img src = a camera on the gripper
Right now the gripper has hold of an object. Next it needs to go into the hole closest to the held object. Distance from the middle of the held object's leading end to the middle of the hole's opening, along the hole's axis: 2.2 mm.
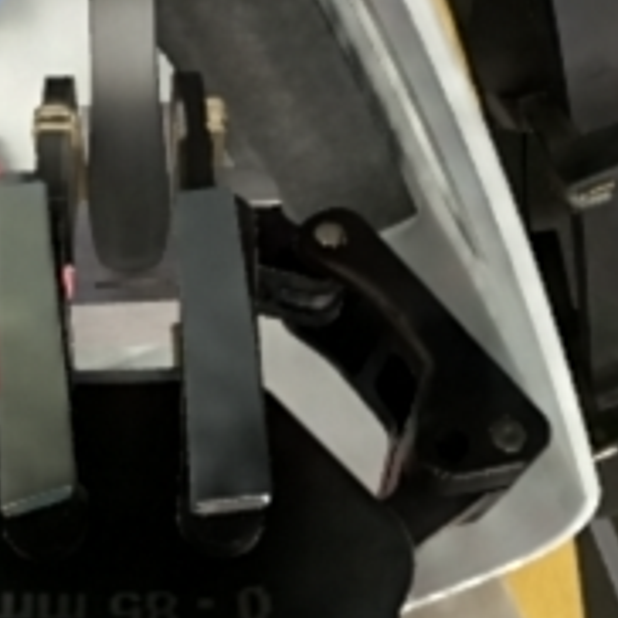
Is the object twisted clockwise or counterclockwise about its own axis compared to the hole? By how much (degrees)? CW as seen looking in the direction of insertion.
1 deg clockwise
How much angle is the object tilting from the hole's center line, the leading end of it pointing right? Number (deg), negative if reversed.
-1
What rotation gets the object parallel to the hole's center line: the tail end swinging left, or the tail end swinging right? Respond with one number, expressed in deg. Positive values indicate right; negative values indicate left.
-1
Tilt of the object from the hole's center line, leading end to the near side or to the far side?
Far side
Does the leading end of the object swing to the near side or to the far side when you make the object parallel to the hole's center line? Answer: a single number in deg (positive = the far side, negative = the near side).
-6
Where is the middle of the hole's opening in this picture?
(132, 283)
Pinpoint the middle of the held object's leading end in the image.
(130, 269)
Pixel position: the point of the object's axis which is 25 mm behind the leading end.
(129, 202)
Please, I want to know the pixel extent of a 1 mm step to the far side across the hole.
2.5
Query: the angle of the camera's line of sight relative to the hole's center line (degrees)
48
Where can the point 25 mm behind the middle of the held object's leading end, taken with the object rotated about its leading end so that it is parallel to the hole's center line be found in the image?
(126, 195)
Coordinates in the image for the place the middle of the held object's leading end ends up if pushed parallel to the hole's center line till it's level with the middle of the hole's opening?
(131, 275)
